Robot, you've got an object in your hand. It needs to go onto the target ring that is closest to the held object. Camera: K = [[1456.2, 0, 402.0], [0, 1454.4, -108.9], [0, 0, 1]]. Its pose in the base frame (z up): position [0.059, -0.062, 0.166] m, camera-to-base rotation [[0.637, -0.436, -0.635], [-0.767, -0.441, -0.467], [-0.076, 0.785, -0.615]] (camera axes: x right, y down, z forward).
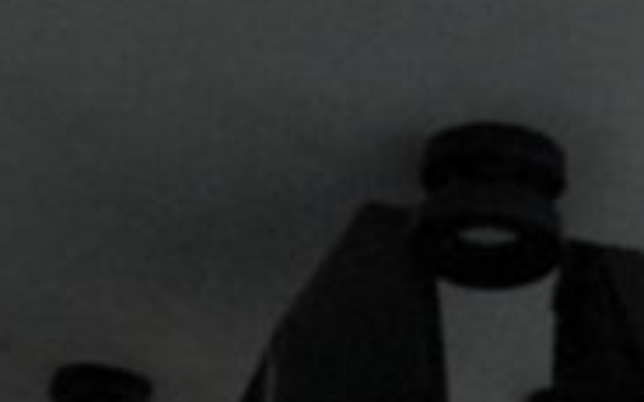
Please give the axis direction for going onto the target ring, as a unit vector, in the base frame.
[0.00, 0.00, -1.00]

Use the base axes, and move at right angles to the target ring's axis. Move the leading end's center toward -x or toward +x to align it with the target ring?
-x

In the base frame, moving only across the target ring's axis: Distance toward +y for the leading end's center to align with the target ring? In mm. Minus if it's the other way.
-1.2

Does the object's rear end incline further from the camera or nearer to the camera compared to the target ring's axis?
Nearer

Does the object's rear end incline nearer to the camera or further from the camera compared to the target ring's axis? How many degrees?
Nearer, 7 degrees

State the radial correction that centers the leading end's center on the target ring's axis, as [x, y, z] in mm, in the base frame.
[-1.1, -1.2, 0.0]

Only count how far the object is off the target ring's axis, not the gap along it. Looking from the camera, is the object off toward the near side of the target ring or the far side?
Near side

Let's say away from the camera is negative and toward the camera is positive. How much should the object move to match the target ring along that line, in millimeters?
-1.6 mm
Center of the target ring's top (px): (492,185)
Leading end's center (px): (487,221)
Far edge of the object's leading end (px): (486,262)
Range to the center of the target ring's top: 9.5 cm
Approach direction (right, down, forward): [0.08, -0.78, 0.62]
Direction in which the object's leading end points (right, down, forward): [0.06, -0.71, 0.71]
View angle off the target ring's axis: 63 degrees
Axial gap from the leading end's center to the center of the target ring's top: 3.3 mm
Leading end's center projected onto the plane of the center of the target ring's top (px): (489,173)
